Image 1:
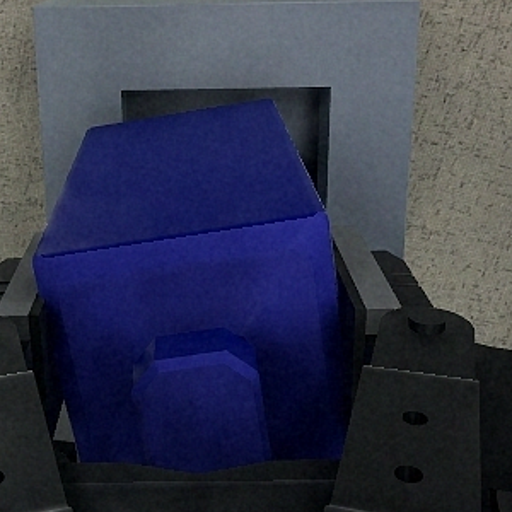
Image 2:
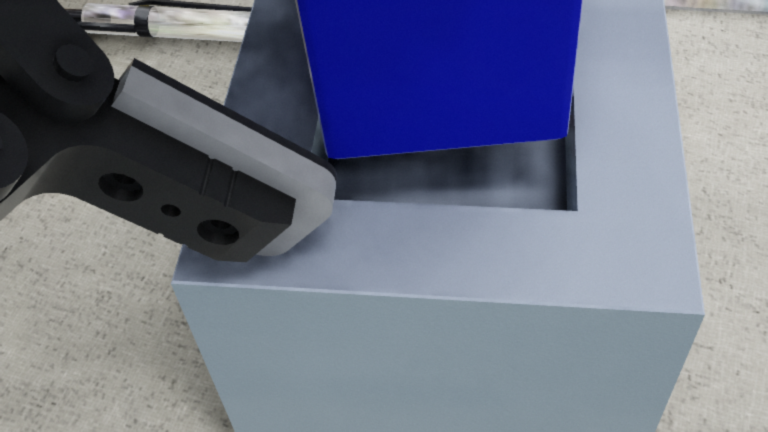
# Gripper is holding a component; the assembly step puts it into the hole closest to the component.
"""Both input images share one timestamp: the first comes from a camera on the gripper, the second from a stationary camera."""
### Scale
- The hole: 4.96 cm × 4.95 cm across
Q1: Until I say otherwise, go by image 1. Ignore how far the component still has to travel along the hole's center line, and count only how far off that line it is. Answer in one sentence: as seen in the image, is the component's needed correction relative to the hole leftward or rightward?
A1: Its needed correction is rightward.

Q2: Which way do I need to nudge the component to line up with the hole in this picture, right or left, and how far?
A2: Right, 8.0 mm

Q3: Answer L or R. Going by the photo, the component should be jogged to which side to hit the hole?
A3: R

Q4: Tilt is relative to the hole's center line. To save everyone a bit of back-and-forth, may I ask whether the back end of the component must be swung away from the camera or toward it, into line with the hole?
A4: Toward

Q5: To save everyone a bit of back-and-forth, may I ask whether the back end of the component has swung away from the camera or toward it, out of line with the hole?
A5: Away

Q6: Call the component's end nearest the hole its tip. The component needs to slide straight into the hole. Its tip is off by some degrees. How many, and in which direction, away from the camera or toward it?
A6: 2 degrees, toward the camera.

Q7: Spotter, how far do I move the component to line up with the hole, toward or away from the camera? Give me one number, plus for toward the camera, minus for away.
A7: +1.3 mm

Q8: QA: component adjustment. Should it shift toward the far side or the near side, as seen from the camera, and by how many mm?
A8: Near side, 1.3 mm

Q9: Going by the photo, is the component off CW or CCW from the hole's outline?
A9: It's off 8° CCW.

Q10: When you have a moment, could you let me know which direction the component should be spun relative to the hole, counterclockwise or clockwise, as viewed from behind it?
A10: Clockwise
